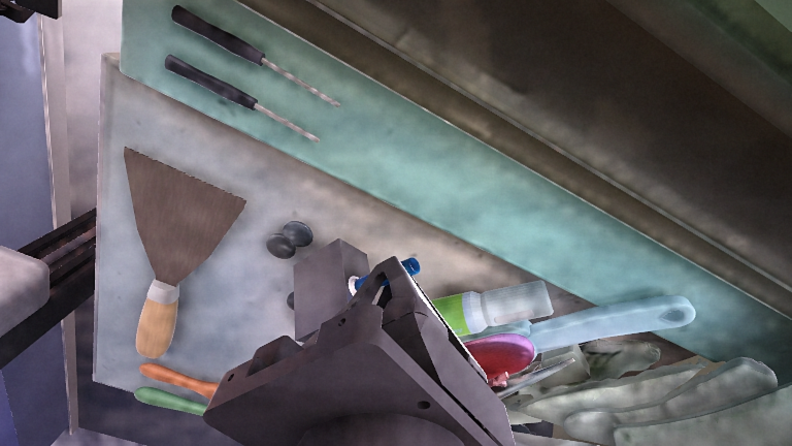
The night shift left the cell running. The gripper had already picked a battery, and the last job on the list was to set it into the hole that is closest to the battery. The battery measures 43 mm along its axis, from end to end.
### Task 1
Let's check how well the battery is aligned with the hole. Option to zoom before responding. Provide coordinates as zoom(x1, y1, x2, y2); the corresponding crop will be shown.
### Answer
zoom(300, 220, 410, 330)
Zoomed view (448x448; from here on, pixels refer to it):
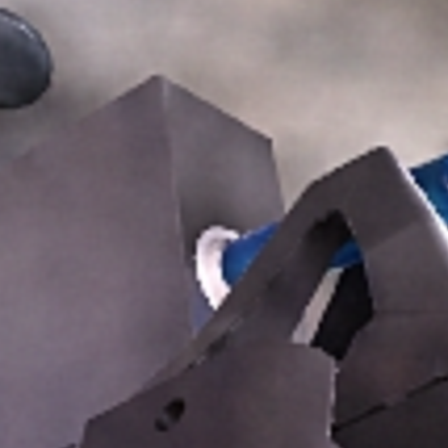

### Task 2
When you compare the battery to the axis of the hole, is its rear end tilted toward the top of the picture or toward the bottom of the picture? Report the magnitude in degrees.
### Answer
5° down

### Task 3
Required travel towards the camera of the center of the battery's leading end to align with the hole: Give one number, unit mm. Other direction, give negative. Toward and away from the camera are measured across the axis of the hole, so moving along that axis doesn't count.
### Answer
-1

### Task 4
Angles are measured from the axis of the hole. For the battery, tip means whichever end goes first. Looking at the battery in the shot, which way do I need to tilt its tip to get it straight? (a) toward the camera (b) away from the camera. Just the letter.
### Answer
a
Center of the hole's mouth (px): (237, 281)
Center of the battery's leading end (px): (239, 271)
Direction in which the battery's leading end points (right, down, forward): [-0.80, 0.38, 0.46]
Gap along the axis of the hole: 2 mm
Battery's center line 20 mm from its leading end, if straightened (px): (343, 216)
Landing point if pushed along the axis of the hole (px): (229, 276)
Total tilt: 10°
